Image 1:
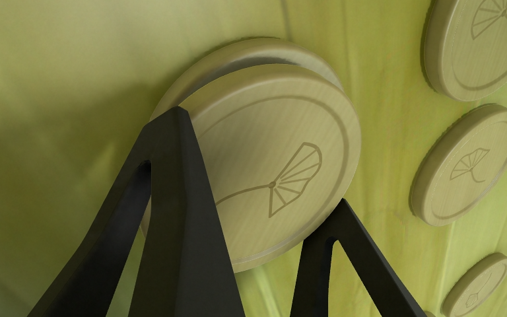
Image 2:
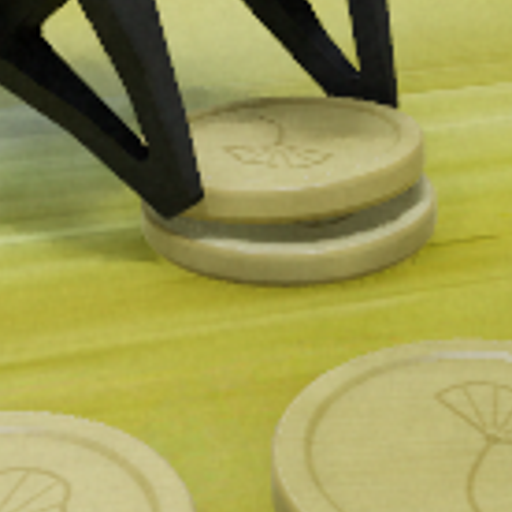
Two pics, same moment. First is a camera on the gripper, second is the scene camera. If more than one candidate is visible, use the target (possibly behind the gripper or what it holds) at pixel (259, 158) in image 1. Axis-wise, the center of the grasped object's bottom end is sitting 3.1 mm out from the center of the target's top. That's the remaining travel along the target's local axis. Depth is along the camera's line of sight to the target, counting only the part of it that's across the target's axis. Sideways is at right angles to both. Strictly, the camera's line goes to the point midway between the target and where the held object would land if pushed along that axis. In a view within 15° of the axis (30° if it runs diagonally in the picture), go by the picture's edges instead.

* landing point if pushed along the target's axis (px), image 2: (279, 181)
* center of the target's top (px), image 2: (288, 189)
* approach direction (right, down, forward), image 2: [0.02, 0.97, 0.24]
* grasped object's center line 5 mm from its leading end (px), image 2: (278, 152)
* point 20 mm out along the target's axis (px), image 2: (287, 116)
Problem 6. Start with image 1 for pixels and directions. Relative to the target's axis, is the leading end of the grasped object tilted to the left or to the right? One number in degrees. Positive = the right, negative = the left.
3.1
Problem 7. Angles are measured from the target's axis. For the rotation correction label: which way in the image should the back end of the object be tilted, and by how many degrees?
Right, 3.1°
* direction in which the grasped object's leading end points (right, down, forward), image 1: [-0.44, -0.55, 0.71]
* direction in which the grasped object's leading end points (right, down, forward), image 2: [0.06, 0.98, 0.20]
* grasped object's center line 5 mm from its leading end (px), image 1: (257, 181)
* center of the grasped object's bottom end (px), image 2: (279, 170)
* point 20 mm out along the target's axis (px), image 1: (292, 191)
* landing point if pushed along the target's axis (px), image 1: (246, 168)
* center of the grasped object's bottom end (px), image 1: (250, 173)
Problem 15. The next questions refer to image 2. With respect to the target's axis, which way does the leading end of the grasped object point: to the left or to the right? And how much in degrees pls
2.3° right
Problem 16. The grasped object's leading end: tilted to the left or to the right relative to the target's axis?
right
